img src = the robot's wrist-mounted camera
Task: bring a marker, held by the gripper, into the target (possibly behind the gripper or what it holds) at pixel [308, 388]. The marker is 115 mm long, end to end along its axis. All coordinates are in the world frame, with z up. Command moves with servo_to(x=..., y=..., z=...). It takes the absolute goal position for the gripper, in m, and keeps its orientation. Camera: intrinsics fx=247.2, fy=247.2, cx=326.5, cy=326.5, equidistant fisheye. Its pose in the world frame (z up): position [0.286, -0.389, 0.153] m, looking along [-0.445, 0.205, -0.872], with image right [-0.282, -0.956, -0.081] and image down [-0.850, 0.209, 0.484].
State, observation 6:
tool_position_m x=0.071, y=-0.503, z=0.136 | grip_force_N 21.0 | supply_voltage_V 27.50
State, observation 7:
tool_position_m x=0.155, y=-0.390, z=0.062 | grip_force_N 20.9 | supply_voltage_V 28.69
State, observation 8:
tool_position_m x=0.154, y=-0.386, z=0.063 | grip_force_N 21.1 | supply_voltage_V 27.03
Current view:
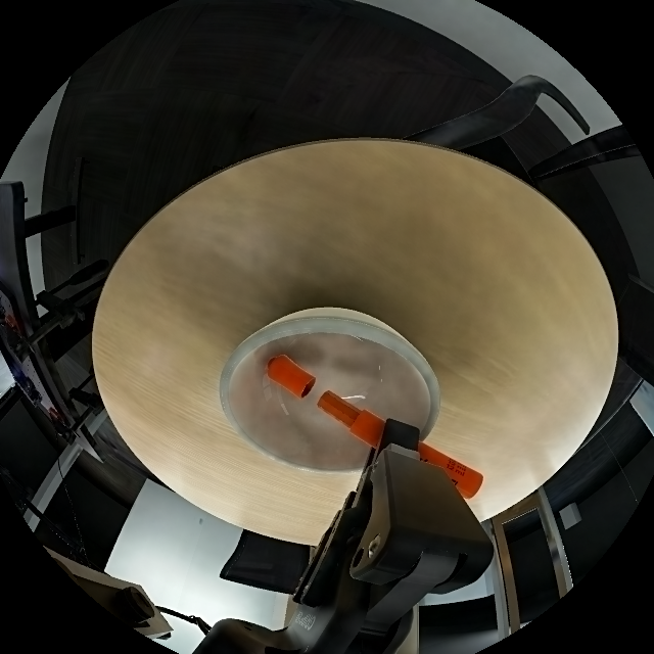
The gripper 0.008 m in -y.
servo_to(x=0.154, y=-0.394, z=0.063)
